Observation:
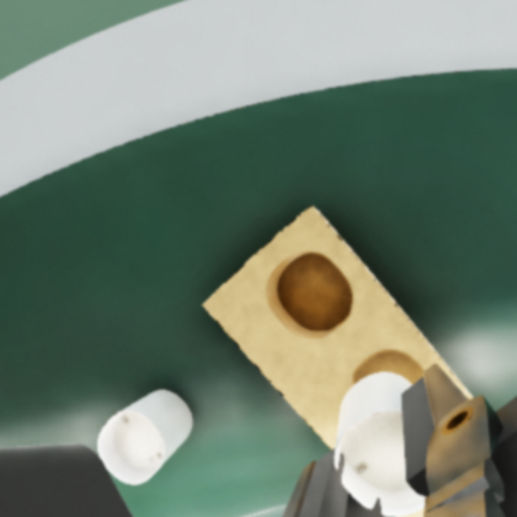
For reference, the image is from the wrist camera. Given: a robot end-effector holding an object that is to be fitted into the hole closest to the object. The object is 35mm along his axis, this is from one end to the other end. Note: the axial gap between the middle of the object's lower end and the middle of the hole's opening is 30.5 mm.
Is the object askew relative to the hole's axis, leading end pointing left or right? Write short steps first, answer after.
Leading end at (387, 417)
30 mm back along its center line: (393, 458)
If it were straight, that would be at (388, 449)
The difference has a component of 4.6 px right
At about 3.85 px/mm, that's 4.6 / 3.85 = 1.2 mm
Its back end leans asin(1.2 / 30) = 2° that way, so its leading end points left
So: Left
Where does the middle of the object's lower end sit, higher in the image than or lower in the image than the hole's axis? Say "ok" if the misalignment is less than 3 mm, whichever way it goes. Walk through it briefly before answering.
Leading end at (387, 417), hole at (392, 392)
Gap along the axis ≈ 30.5 mm
Pushed straight in, it lands at (386, 394)
Its miss has a component of 1.3 px down in the image
Scale that way ≈ 2.65 px/mm
Offset = 1.3 / 2.65 = 0.5 mm
So: ok
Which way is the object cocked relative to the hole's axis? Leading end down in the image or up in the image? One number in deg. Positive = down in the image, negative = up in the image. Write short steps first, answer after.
Leading end at (387, 417)
30 mm back along its center line: (393, 458)
If it were straight, that would be at (388, 449)
The difference has a component of 8.6 px down in the image
At about 3.62 px/mm, that's 8.6 / 3.62 = 2.4 mm
Its back end leans asin(2.4 / 30) = 5° that way, so its leading end points up in the image
So: -5
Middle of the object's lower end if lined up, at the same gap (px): (394, 415)
